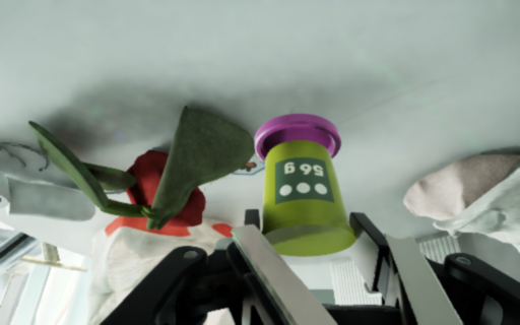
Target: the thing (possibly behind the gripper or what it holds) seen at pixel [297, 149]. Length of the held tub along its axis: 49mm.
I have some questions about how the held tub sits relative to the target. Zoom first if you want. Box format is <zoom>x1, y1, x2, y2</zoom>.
<zoom>210, 70, 430, 290</zoom>
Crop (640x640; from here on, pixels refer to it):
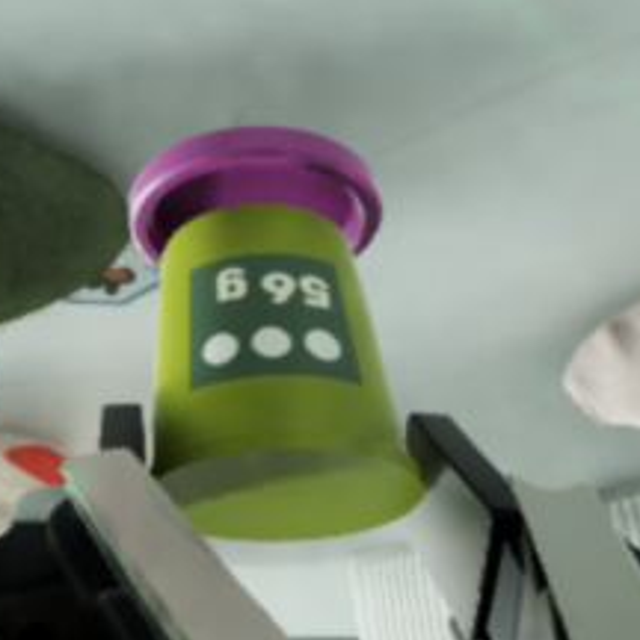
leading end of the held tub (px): x=255, y=256
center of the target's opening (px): x=254, y=229
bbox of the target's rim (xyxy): [148, 165, 362, 282]
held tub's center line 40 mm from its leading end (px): x=267, y=448
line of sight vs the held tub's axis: 57 deg
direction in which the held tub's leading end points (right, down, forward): [0.01, -0.84, 0.54]
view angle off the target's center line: 57 deg
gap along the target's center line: 6.2 mm
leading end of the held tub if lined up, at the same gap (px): x=255, y=256
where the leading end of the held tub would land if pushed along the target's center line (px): x=254, y=230
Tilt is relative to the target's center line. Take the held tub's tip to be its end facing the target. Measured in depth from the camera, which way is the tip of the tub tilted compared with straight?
Away from the camera
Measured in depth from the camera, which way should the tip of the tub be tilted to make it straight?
Toward the camera
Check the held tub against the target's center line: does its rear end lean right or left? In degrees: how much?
right, 1 deg
